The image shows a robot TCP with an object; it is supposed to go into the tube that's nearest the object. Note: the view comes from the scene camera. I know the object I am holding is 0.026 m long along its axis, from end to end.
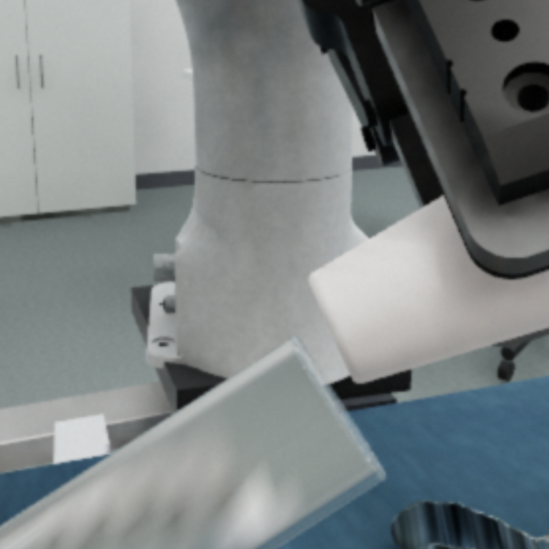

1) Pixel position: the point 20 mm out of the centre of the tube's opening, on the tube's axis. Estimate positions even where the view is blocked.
(472, 319)

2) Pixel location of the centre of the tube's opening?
(340, 404)

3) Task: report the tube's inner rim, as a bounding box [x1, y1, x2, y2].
[301, 342, 381, 468]

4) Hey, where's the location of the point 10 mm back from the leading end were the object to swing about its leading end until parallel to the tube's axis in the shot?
(396, 287)

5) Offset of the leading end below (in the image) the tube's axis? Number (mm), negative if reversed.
-8.5

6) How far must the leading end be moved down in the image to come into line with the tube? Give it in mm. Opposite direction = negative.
8.5

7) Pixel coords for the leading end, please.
(330, 330)

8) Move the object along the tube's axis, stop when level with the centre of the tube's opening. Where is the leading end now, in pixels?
(303, 347)

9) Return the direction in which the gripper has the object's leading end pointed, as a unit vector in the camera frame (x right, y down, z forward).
[-0.91, 0.41, 0.06]

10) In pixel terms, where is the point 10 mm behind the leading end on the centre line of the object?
(402, 298)

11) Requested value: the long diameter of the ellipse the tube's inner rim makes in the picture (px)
149

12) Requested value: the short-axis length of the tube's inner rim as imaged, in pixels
3

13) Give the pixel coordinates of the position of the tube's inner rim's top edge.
(300, 342)

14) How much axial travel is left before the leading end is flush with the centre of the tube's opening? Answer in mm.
4.0 mm

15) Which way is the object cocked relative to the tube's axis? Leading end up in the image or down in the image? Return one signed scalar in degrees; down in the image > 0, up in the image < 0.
-9

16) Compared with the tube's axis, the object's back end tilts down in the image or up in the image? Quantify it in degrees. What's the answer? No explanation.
9 deg down

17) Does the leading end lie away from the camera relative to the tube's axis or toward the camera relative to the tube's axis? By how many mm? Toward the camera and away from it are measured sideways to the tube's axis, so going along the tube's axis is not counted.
Hard to tell from this view: probably between 19.0 mm toward and 5.0 mm away. A closer look or another angle would help.
